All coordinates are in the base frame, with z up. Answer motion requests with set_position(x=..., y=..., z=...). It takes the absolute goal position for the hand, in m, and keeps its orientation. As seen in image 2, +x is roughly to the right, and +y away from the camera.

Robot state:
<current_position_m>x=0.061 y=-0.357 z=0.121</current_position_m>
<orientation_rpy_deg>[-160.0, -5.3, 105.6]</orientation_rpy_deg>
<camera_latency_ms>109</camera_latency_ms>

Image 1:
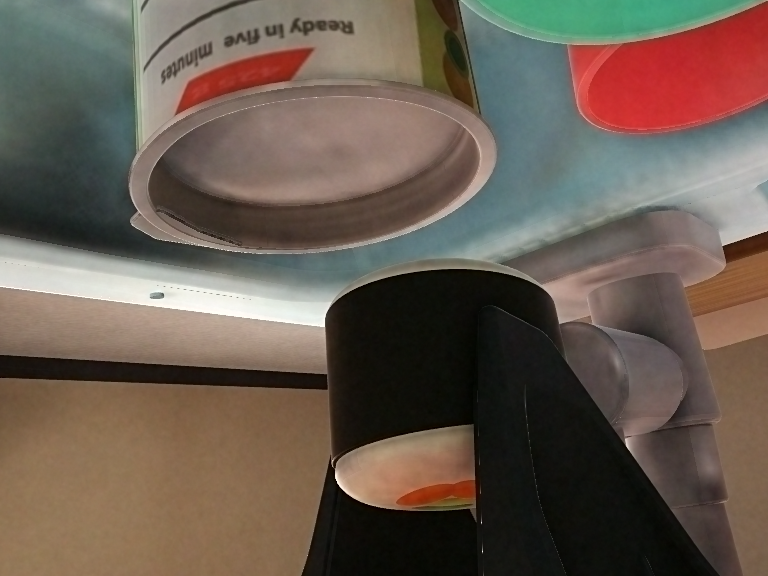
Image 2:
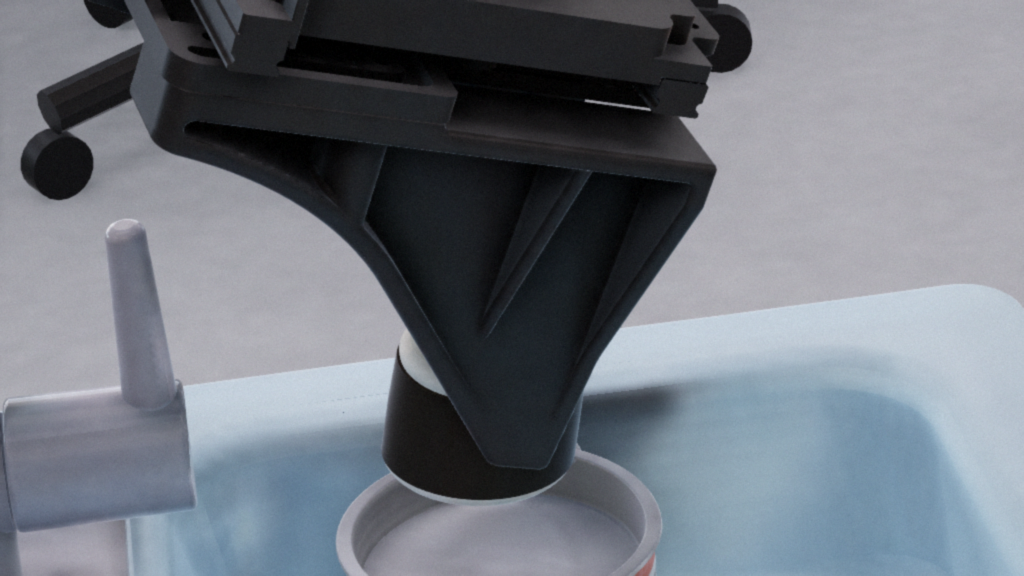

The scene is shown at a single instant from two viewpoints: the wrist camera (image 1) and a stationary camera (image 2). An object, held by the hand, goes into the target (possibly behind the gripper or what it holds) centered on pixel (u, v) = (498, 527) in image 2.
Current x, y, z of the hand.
x=0.061 y=-0.357 z=0.121
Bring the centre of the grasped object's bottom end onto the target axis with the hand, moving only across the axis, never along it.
set_position(x=0.064, y=-0.337, z=0.121)
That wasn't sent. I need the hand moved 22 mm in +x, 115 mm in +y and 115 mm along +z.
set_position(x=0.083, y=-0.242, z=0.236)
